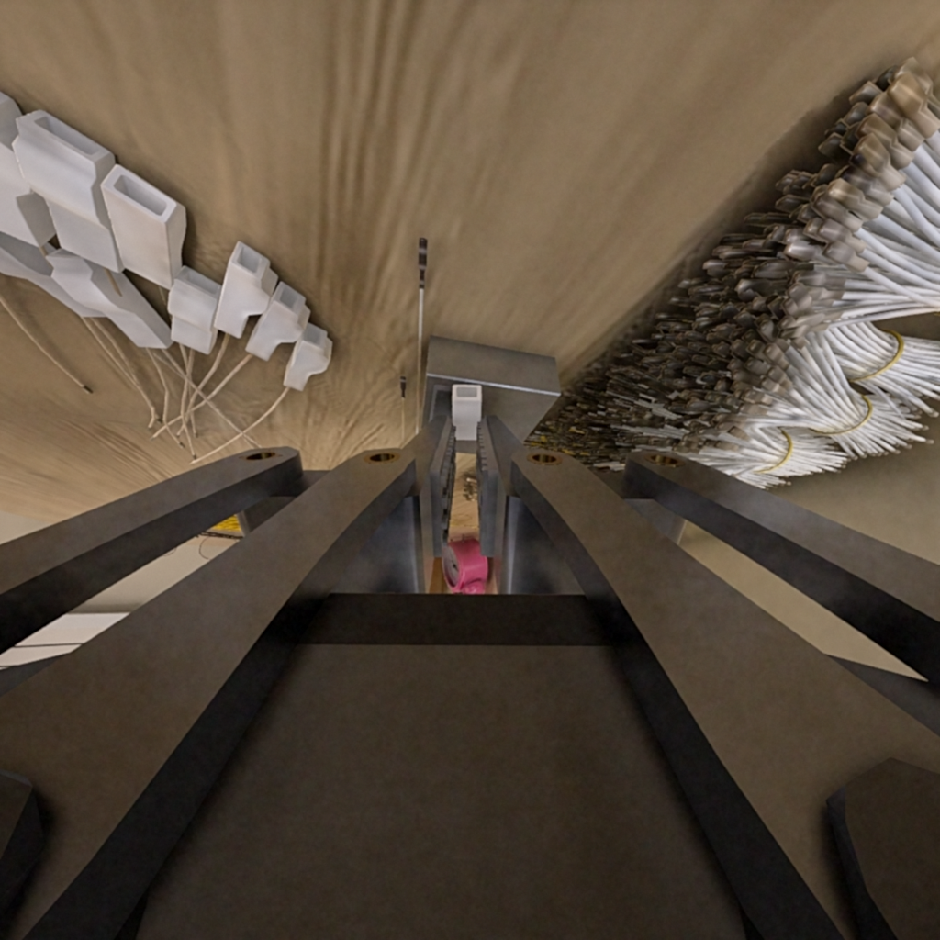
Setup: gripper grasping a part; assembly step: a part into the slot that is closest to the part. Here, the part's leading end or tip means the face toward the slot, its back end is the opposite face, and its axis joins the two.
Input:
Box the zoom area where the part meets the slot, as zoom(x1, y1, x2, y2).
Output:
zoom(430, 310, 600, 480)
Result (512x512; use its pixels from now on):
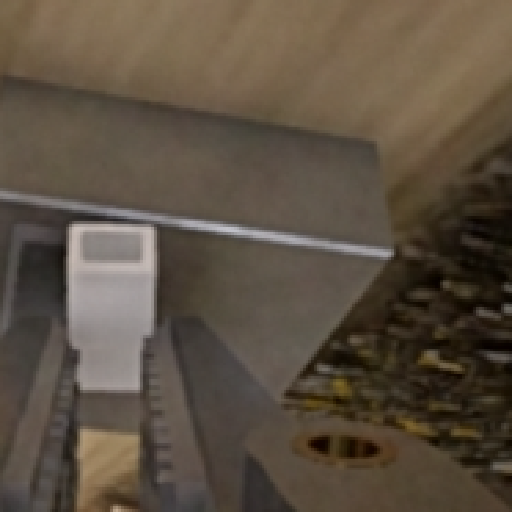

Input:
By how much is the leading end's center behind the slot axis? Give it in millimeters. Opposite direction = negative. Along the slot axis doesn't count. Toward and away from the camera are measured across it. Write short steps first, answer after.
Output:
Leading end at (111, 294), slot at (60, 317)
Gap along the axis ≈ 3.4 mm
Pushed straight in, it lands at (111, 272)
Its miss has a component of 46.5 px toward the viewer
Scale that way ≈ 4.42 px/mm
Offset = 46.5 / 4.42 = 10.5 mm
=> -10.5

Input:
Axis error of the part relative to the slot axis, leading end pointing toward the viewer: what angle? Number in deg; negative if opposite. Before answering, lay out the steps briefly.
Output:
Leading end at (111, 294)
10 mm back along its center line: (110, 360)
If it were straight, that would be at (110, 360)
The difference has a component of 0.3 px toward the viewer
At about 4.29 px/mm, that's 0.3 / 4.29 = 0.1 mm
Its back end leans asin(0.1 / 10) = 1° that way, so its leading end points away from the viewer
=> -1

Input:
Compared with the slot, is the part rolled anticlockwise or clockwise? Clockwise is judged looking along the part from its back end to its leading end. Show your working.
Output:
Across its leading end, its midline runs from (73, 293) to (149, 294)
Matched to the slot, that would run from (73, 289) to (148, 299)
So it's rolled about 11° anticlockwise
=> anticlockwise

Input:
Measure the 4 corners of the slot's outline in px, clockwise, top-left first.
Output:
(22, 238), (133, 254), (90, 377), (1, 367)

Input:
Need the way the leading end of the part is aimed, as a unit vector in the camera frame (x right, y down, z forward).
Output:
[0.01, -0.91, 0.41]
